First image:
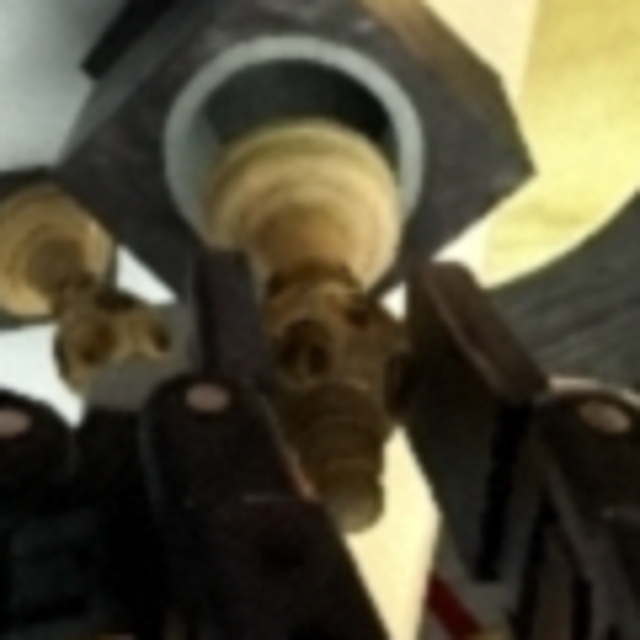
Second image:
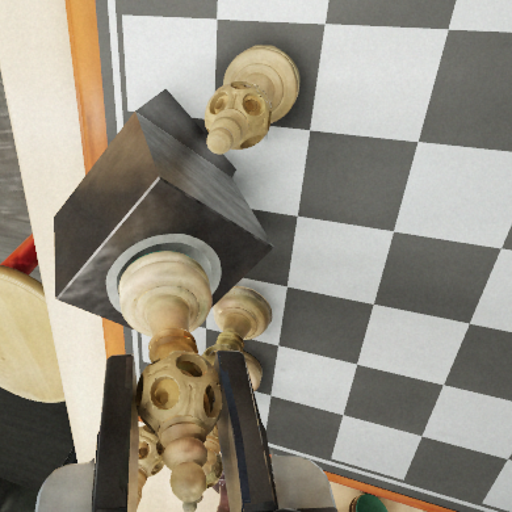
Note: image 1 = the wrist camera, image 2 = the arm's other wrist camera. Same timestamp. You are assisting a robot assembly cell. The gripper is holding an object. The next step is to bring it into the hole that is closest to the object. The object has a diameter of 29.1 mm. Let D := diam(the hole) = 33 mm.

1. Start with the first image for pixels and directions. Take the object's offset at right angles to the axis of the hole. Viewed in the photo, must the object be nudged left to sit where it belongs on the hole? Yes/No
Yes

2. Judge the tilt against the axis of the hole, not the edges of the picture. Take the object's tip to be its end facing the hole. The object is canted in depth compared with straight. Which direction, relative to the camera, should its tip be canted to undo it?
Away from the camera

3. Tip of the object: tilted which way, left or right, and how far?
7° to the left

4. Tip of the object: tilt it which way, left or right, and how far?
7° to the right

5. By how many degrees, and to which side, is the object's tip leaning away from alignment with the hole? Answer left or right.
7 degrees, left

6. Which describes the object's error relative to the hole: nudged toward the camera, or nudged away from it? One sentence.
It's nudged away from the camera.

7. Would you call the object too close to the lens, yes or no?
No

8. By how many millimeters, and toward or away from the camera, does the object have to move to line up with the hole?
4.1 mm toward the camera.
